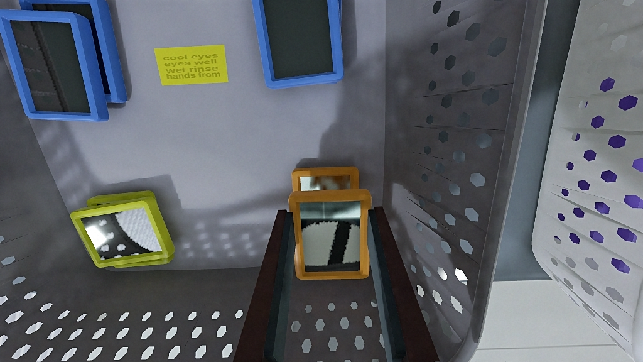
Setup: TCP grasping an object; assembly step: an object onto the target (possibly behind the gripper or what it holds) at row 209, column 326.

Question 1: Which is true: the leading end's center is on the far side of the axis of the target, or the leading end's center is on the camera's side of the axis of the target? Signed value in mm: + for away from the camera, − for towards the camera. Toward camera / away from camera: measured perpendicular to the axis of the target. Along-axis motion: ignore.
+5.1

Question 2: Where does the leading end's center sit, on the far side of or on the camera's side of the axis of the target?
Far side

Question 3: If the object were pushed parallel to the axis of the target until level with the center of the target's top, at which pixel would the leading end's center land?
(330, 217)

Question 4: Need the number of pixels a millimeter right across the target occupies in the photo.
1.6

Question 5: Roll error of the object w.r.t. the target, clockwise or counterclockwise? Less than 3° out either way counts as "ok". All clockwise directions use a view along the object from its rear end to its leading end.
ok

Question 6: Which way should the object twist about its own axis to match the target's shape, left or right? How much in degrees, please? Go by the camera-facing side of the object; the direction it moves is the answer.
0°

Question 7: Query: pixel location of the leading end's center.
(330, 233)

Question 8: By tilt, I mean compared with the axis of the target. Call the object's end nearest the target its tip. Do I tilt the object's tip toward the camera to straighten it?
No.

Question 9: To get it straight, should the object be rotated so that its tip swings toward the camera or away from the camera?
Away from the camera

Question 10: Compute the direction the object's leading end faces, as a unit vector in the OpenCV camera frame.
[0.03, -0.34, 0.94]

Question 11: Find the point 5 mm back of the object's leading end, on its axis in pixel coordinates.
(331, 238)

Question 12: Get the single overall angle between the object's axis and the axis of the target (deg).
4°
